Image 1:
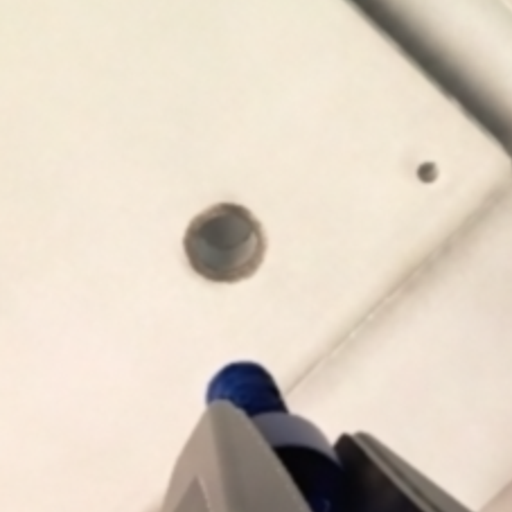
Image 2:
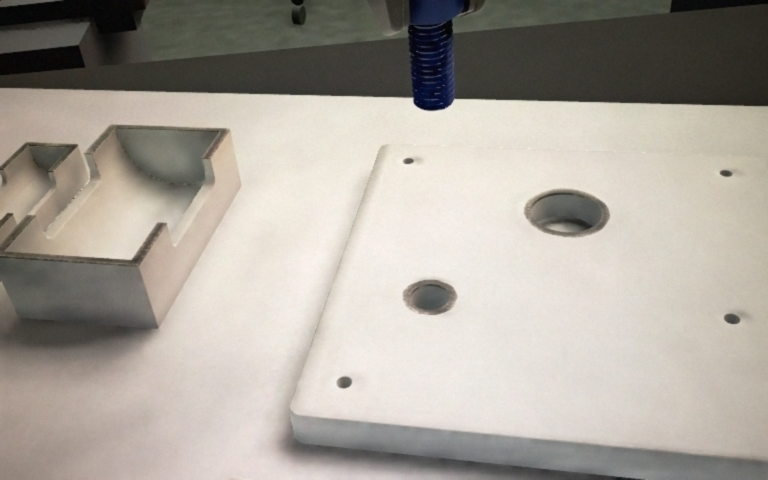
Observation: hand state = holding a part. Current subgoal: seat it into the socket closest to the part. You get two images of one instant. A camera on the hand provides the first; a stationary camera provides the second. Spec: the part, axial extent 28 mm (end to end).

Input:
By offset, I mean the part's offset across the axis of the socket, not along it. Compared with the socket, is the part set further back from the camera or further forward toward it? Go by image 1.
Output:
Further forward
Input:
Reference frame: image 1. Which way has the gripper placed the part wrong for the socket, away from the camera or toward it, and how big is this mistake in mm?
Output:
Toward the camera, 4.6 mm.
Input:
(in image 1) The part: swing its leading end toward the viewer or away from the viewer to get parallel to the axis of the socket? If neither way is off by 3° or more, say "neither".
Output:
toward
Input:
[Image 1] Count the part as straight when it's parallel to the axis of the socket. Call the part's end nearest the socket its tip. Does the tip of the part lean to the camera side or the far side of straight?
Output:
It leans to the far side, by 7°.
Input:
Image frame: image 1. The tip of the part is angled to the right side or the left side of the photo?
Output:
It is angled to the left side.
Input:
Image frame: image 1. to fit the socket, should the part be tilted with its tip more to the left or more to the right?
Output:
right
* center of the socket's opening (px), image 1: (225, 243)
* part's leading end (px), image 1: (240, 393)
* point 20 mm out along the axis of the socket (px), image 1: (230, 301)
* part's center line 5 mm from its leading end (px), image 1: (247, 411)
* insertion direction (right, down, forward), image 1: [-0.07, -0.25, 0.97]
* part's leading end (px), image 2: (434, 100)
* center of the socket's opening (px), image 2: (429, 296)
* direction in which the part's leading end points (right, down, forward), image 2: [0.09, 0.69, 0.72]
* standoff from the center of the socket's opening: 53.4 mm
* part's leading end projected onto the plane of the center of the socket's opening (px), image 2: (442, 306)
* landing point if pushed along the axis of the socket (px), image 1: (224, 215)
